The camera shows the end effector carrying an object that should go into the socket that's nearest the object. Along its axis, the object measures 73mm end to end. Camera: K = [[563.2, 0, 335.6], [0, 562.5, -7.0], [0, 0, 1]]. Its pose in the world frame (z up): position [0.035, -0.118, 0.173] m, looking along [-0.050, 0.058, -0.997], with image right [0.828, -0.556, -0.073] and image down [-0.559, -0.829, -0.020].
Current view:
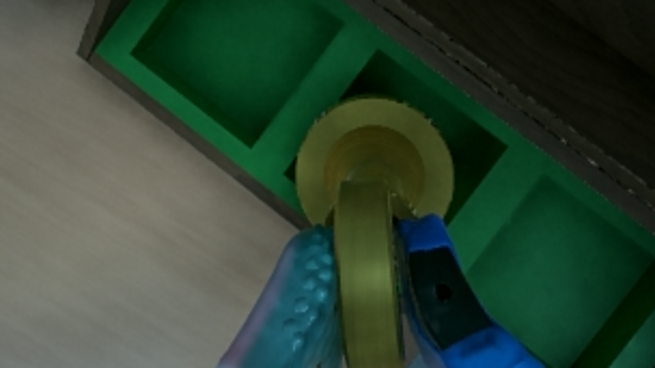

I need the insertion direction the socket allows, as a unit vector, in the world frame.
[0.00, 0.00, -1.00]

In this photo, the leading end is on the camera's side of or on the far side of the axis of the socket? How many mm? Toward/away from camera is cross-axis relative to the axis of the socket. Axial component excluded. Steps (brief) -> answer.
Leading end at x=374, y=170, socket at x=394, y=160
Gap along the axis ≈ 3.7 mm
Pushed straight in, it lands at x=374, y=166
Its miss has a component of 5.1 px away from the camera
Scale that way ≈ 3.75 px/mm
Offset = 5.1 / 3.75 = 1.4 mm
Final answer: far side, 1.4 mm

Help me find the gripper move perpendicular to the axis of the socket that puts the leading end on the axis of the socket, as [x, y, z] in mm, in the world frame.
[5.3, -1.7, 0.0]

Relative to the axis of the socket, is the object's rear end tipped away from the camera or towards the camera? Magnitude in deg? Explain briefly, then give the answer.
If it were straight, the object would be seen about 16° from end-on
It's seen about 15° from end-on
Its rear end leans 16 - 15 = 1° towards the camera, so its leading end points away from the camera
Final answer: towards, 1 deg

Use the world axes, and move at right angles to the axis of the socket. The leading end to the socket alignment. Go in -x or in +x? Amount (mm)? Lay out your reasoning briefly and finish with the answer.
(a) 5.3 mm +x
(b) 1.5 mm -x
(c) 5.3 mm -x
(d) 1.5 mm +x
Move right ≈ 5.4 mm, along [0.85, -0.52, 0.00]
Move away from the camera ≈ -1.4 mm, along [-0.52, -0.85, 0.00]
x: 5.4 × 0.85 + -1.4 × -0.52 = 5.3 mm
Final answer: a

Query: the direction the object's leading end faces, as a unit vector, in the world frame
[-0.01, -0.02, -1.00]

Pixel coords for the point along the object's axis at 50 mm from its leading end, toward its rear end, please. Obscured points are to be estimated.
x=371, y=248

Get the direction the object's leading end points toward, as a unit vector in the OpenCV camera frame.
[0.08, 0.04, 1.00]
